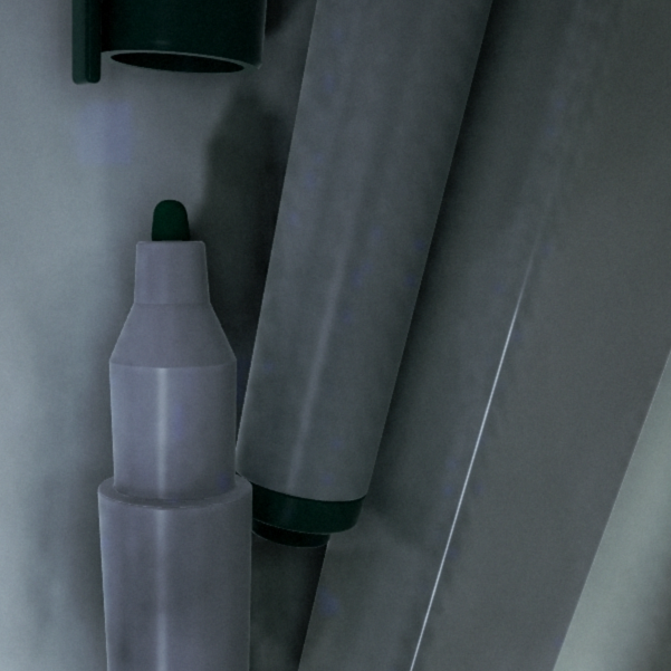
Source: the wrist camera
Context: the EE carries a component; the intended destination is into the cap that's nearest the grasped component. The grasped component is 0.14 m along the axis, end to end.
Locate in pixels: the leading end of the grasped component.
[169, 199]
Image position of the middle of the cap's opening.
[177, 63]
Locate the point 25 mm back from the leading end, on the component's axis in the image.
[174, 441]
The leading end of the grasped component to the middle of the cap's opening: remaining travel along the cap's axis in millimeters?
13.0 mm
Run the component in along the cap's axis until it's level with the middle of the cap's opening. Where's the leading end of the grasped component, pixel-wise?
[176, 52]
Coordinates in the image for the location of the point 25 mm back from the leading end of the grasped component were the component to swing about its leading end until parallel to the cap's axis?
[160, 436]
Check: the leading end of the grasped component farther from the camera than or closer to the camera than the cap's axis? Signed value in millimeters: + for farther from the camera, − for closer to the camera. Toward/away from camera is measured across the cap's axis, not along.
-7.7
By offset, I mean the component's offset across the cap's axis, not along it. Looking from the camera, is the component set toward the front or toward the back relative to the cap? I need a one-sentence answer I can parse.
It is set toward the front.
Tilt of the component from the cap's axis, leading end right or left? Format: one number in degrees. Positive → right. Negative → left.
-4
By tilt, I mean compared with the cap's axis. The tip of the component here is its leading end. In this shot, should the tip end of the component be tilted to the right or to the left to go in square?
It should be tilted to the right.
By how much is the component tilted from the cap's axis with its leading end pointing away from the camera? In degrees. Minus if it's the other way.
5
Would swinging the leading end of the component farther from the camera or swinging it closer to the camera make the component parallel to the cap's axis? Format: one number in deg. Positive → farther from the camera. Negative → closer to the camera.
-5
